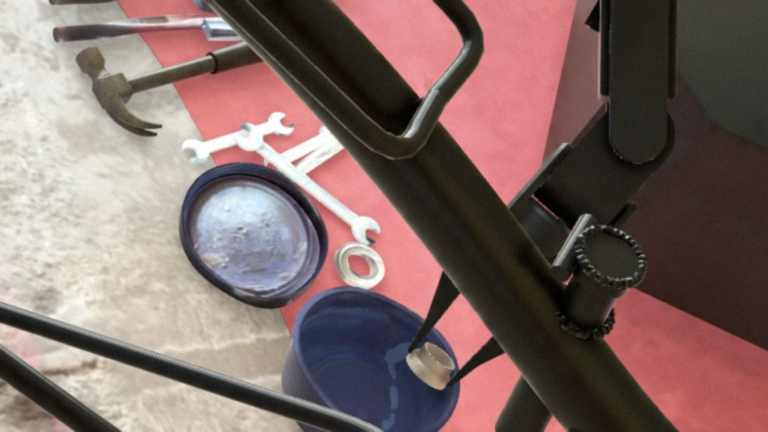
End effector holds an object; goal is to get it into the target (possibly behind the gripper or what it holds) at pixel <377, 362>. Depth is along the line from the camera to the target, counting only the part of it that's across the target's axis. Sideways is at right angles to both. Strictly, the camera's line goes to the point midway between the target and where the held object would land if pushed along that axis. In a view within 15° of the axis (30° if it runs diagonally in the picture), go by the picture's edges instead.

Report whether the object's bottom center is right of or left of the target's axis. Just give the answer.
Right
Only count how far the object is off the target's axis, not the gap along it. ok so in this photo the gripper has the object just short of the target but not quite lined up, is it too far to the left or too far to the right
too far to the right
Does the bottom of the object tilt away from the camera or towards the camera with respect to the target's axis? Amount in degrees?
30 degrees towards
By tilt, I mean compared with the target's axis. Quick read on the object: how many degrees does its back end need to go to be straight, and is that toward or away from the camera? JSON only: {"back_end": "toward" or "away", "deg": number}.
{"back_end": "toward", "deg": 30}
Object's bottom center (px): [425, 372]
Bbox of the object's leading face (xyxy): [406, 355, 444, 389]
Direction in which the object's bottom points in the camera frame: [-0.62, 0.73, 0.29]
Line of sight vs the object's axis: 71 degrees
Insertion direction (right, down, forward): [-0.41, 0.56, 0.72]
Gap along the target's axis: 20 mm
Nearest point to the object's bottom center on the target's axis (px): [388, 349]
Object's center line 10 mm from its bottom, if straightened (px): [430, 365]
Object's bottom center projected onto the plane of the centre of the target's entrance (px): [414, 385]
